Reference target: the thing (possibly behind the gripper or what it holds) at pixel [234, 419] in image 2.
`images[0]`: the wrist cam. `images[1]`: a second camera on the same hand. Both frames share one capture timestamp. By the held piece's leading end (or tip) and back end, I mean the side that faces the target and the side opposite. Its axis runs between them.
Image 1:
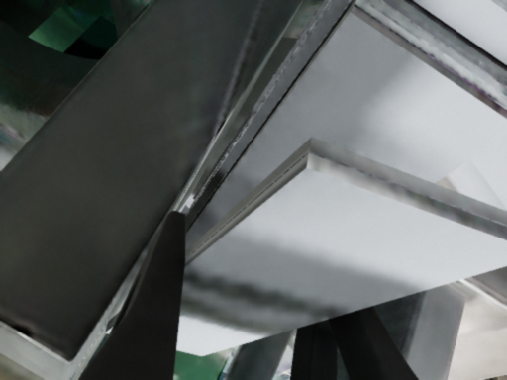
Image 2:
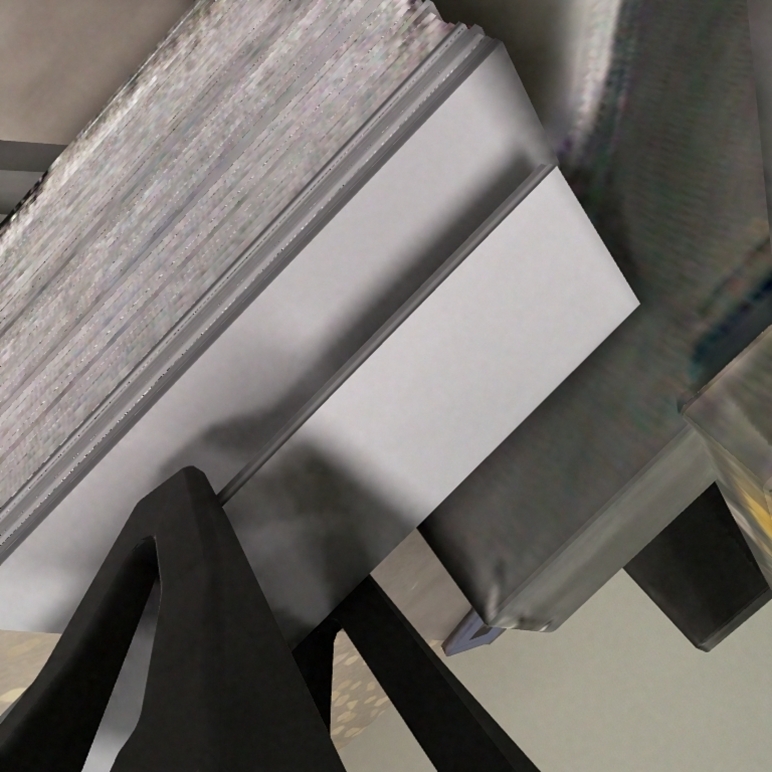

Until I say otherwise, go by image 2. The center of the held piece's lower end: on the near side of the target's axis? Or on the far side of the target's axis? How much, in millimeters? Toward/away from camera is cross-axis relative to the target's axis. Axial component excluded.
4 mm to the far side

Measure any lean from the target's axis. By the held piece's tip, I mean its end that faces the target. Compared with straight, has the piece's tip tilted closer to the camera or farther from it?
Farther from the camera.

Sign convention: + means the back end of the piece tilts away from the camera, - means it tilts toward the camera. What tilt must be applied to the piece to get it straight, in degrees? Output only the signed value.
+17

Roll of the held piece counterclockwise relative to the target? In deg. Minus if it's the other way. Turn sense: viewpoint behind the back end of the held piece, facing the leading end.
-3

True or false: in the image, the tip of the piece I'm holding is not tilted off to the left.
True

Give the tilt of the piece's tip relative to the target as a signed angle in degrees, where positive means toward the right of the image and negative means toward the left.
+3°
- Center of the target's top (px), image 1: x=280, y=216
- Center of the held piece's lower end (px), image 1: x=230, y=294
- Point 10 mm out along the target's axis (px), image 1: x=266, y=245
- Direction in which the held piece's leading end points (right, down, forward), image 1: [0.17, -0.89, 0.43]
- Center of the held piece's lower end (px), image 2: x=294, y=531
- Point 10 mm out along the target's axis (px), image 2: x=253, y=452
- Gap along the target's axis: 28 mm
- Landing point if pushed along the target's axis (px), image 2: x=236, y=430
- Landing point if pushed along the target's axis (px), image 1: x=275, y=207

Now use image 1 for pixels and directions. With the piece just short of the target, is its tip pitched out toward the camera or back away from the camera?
Out toward the camera

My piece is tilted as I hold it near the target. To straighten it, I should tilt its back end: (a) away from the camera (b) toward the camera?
b
